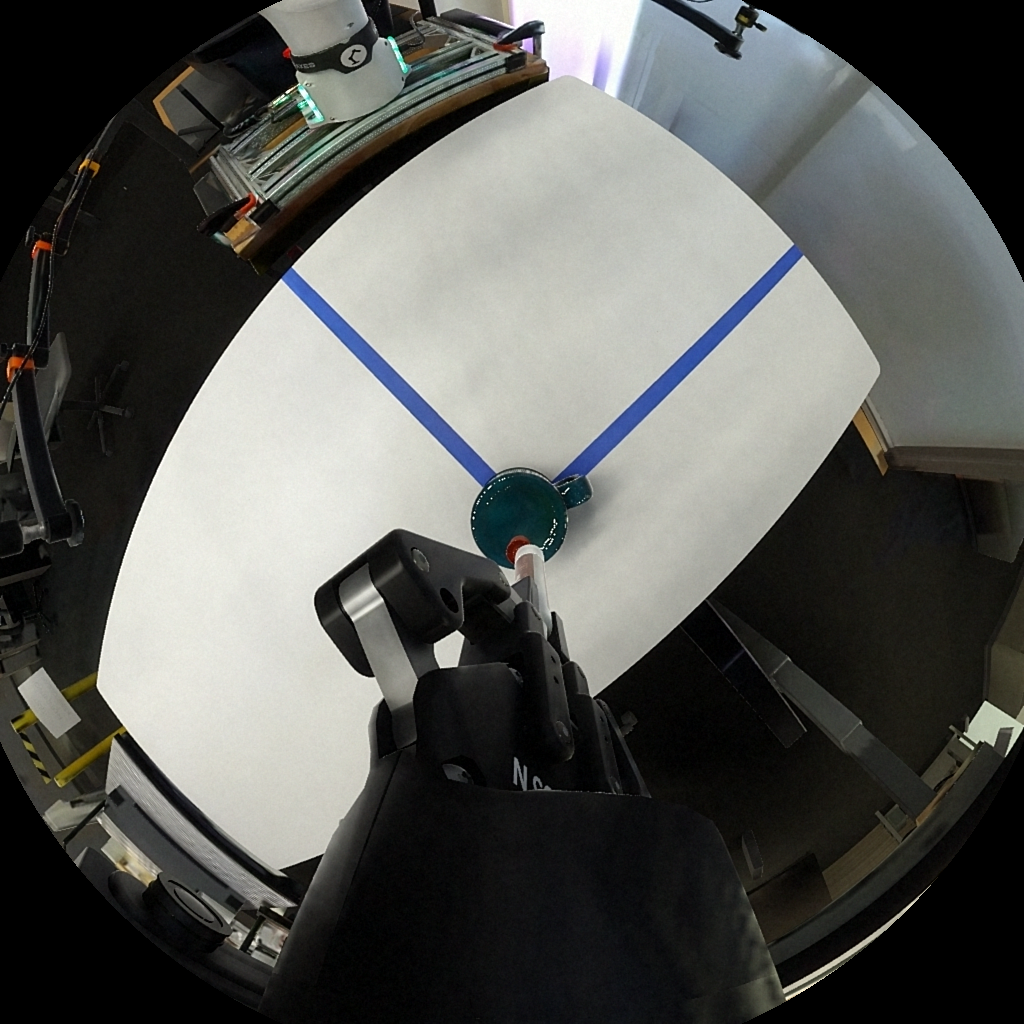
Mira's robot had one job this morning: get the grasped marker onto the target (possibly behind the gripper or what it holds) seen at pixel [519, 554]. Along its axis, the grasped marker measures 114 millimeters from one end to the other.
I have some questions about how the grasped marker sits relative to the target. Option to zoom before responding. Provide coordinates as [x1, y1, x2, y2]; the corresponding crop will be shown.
[470, 500, 570, 600]
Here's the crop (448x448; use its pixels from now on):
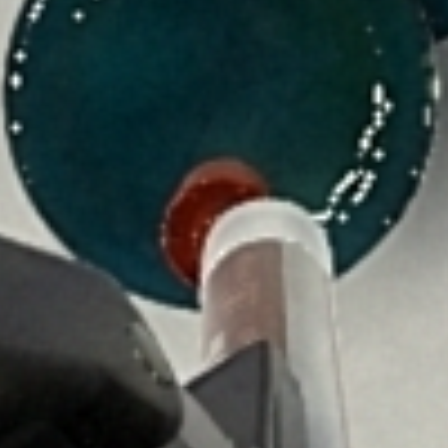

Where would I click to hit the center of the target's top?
(222, 244)

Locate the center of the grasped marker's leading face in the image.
(266, 259)

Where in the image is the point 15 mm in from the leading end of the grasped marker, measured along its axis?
(267, 295)

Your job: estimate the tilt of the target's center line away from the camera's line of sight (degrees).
14

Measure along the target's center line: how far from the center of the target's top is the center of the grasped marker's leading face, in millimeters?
Unclear when looking along the axis: probably 0 to 21 mm. A side view would settle it.

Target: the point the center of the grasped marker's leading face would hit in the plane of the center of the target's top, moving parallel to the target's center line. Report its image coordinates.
(265, 238)

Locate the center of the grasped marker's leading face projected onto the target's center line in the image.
(221, 265)

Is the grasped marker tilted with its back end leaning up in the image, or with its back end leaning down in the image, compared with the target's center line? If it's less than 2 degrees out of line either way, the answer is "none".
down

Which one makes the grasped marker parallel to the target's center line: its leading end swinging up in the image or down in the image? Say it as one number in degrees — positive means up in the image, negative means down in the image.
-4

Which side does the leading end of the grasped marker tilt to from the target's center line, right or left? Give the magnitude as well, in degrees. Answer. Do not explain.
0 degrees
